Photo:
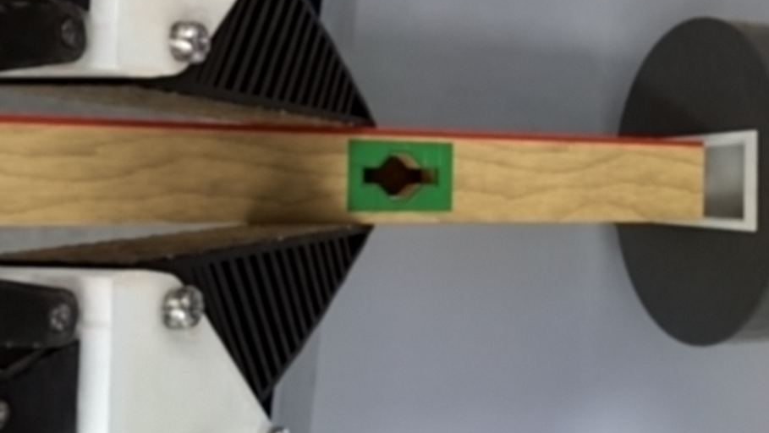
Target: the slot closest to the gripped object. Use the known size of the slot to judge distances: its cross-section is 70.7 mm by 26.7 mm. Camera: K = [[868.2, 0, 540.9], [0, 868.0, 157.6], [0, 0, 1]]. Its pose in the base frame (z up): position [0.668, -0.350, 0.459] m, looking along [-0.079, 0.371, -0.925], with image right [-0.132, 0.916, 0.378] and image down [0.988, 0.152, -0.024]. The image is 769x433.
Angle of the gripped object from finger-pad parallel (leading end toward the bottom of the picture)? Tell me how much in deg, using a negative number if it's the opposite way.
0
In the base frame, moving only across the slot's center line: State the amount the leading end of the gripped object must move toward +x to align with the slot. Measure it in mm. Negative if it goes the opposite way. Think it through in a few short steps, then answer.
Move toward the bottom of the picture ≈ 0.1 mm, along [0.99, 0.13, -0.01]
Move away from the viewer ≈ -8.8 mm, along [-0.01, 0.00, -1.00]
x: 0.1 × 0.99 + -8.8 × -0.01 = 0.2 mm
Answer: +0.2
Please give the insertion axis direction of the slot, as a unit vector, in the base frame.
[-0.13, 0.99, 0.00]
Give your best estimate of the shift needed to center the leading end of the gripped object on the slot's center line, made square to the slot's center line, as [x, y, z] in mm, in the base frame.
[0.2, 0.0, 8.8]
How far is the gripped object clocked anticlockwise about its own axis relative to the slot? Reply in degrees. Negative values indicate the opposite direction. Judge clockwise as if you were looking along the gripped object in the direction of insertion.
-1
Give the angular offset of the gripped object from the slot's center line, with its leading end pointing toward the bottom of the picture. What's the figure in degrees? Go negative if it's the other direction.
0
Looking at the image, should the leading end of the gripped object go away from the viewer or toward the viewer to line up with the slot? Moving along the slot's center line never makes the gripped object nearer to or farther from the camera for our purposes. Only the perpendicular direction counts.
Toward
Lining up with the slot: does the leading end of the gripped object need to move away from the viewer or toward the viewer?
Toward
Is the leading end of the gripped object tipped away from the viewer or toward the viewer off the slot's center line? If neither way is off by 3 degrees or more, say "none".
none
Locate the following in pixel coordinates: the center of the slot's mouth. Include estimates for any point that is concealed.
[685, 180]
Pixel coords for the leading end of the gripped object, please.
[648, 179]
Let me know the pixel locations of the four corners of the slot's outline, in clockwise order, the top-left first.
[638, 146], [745, 138], [744, 222], [637, 214]
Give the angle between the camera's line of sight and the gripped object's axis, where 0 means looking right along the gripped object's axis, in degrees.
60 degrees
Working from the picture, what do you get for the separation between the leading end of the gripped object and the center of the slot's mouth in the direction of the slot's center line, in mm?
10.0 mm
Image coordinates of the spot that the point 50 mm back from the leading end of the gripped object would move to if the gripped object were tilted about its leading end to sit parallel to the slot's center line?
[519, 177]
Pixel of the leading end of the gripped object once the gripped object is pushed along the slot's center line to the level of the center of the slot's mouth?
[673, 180]
